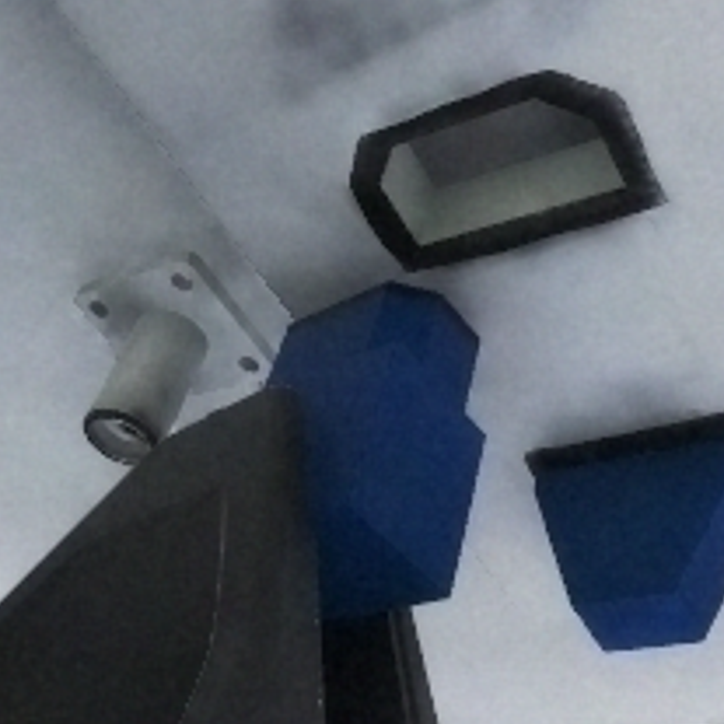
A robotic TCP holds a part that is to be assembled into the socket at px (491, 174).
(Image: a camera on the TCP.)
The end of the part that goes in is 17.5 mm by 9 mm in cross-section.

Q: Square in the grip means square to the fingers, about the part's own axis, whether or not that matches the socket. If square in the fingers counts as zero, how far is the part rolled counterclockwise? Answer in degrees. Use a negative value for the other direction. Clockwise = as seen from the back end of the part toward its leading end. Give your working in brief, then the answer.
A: Across its leading end, its midline runs from (337, 302) to (400, 370)
Square in the fingers, that would run from (344, 300) to (393, 372)
So it's rolled about 10° counterclockwise
=> 10

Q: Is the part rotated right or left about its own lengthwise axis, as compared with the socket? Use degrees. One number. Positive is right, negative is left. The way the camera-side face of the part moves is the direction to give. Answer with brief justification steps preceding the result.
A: Across its leading end, its midline runs from (337, 302) to (400, 370)
Matched to the socket, that would run from (343, 300) to (394, 372)
So it's rolled about 8° left
=> -8

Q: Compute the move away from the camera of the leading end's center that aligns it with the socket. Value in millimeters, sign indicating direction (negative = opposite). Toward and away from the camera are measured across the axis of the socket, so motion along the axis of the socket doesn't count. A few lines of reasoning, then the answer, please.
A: Leading end at (369, 337), socket at (491, 174)
Gap along the axis ≈ 2.4 mm
Pushed straight in, it lands at (376, 318)
Its miss has a component of 169.9 px farther from the camera
Scale that way ≈ 9.1 px/mm
Offset = 169.9 / 9.1 = 18.7 mm
=> -18.7

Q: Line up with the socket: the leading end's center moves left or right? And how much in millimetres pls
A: right, 5.7 mm

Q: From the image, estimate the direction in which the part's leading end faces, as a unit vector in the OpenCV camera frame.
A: [0.26, -0.67, 0.70]

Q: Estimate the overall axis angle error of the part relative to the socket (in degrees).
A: 0 deg
